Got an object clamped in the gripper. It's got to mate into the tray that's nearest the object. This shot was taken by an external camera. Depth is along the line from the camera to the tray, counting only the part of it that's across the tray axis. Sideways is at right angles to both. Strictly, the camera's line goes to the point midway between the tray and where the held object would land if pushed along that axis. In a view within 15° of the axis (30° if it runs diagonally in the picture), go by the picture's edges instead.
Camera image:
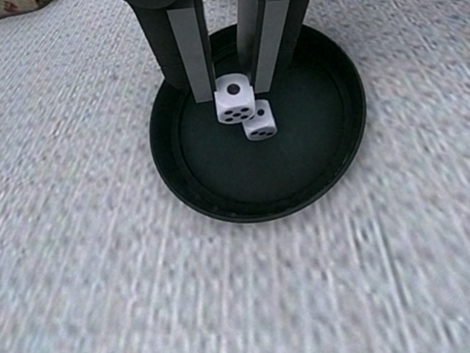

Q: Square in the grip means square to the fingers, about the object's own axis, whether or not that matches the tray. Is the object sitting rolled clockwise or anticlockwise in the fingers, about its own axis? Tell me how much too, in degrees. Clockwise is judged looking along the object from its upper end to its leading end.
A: Clockwise, 0.3°

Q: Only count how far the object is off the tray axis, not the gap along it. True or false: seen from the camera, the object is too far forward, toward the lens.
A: True

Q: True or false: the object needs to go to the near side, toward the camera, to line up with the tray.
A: False

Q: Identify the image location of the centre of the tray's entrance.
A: (247, 92)

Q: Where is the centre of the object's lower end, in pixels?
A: (234, 107)

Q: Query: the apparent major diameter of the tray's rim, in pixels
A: 216 px

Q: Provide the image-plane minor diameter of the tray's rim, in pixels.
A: 189 px

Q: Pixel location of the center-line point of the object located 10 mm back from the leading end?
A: (233, 91)

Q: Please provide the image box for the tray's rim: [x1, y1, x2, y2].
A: [152, 20, 361, 217]

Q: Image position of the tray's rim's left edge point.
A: (153, 148)

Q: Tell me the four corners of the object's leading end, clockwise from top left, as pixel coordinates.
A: (215, 95), (247, 90), (254, 119), (219, 125)

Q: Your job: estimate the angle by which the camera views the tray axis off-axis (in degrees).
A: 33.1°

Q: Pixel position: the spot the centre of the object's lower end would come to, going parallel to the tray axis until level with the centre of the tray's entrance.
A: (238, 114)

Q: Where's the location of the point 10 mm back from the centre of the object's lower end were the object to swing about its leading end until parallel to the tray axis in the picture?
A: (224, 92)
